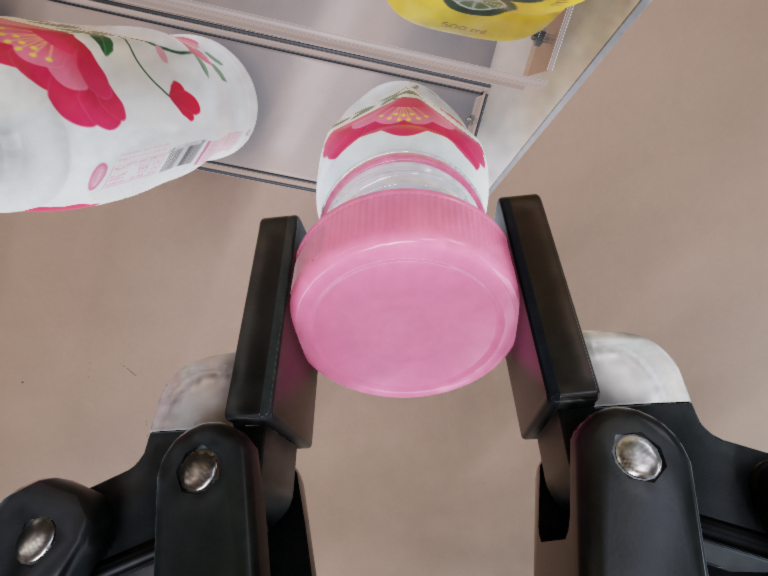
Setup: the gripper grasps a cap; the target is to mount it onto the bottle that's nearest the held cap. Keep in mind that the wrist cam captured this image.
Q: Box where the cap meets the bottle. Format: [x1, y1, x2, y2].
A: [260, 120, 590, 450]
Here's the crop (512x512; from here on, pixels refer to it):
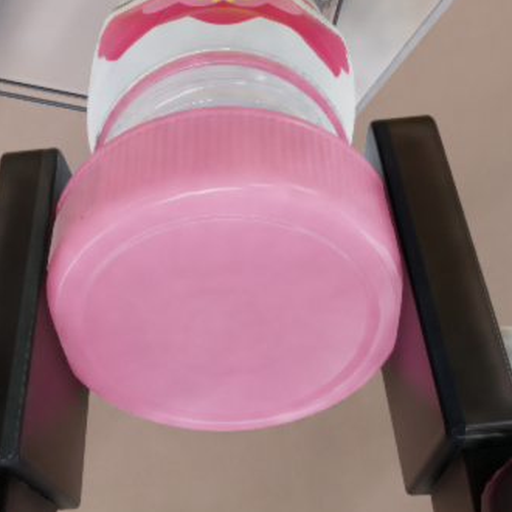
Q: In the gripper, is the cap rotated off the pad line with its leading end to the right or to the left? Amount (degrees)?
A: 0 deg
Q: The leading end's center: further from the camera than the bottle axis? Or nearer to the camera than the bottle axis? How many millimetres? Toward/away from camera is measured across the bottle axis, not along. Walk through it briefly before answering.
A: Leading end at [222, 258], bottle at [222, 220]
Gap along the axis ≈ 12.6 mm
Pushed straight on, it lands at [221, 218]
Its miss has a component of 2.5 px nearer to the camera
Scale that way ≈ 6.68 px/mm
Offset = 2.5 / 6.68 = 0.4 mm
Final answer: nearer, 0.4 mm
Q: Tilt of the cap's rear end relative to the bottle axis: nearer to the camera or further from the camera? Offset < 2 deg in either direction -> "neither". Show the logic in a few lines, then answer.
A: Leading end at [222, 258]
10 mm back along its center line: [224, 319]
If it were straight, that would be at [223, 300]
The difference has a component of 20.8 px further from the camera
At about 7.95 px/mm, that's 20.8 / 7.95 = 2.6 mm
Its rear end leans asin(2.6 / 10) = 15° that way, so its leading end points nearer to the camera
Final answer: further
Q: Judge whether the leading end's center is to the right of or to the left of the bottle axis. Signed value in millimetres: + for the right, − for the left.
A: -0.1
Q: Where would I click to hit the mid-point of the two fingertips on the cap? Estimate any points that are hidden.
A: [217, 178]
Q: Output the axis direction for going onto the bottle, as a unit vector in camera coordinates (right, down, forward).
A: [0.03, -0.45, 0.89]
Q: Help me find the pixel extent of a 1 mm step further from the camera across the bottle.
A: 6.7
